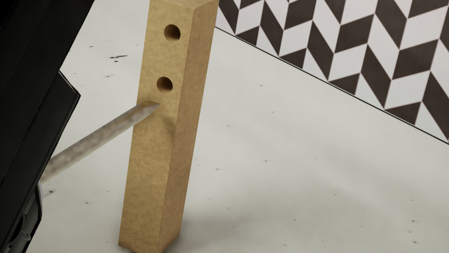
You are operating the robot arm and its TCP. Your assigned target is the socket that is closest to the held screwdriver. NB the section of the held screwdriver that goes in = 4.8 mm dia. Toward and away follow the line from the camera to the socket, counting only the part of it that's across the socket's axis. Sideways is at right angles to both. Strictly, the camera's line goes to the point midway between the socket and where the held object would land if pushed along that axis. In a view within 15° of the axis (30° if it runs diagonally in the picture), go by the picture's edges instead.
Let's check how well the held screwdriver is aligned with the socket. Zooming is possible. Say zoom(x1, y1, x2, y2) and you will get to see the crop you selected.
zoom(90, 70, 190, 170)
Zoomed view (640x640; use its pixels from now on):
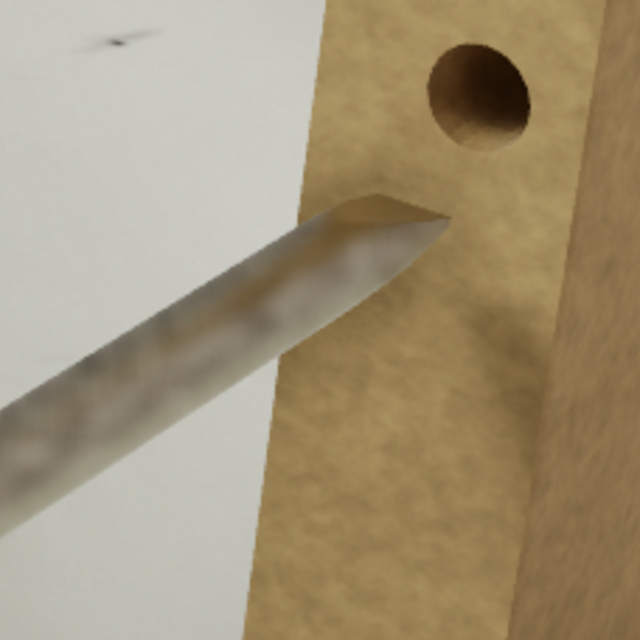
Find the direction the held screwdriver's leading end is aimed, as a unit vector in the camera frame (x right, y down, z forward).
[0.38, -0.32, 0.87]
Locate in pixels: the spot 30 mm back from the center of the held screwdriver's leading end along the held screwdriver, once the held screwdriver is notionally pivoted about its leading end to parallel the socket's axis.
(111, 408)
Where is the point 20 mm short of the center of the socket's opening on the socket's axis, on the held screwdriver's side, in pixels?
(291, 215)
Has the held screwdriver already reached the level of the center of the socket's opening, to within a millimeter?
no
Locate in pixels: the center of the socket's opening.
(478, 98)
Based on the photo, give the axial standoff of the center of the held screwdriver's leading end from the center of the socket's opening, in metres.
0.0054 m
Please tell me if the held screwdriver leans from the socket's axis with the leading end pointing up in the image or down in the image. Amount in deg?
0°
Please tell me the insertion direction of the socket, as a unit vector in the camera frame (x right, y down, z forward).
[0.38, -0.33, 0.87]
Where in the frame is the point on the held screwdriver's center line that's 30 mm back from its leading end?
(111, 403)
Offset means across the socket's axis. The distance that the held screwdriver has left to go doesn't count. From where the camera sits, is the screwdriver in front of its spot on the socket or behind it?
behind
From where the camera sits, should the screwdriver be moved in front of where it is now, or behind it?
in front
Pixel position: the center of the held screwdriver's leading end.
(413, 210)
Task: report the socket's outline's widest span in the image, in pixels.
114 px
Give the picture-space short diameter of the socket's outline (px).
96 px
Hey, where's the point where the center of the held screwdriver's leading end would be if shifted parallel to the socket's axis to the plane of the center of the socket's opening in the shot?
(461, 179)
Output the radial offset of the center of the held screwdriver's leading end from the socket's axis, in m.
0.0046 m
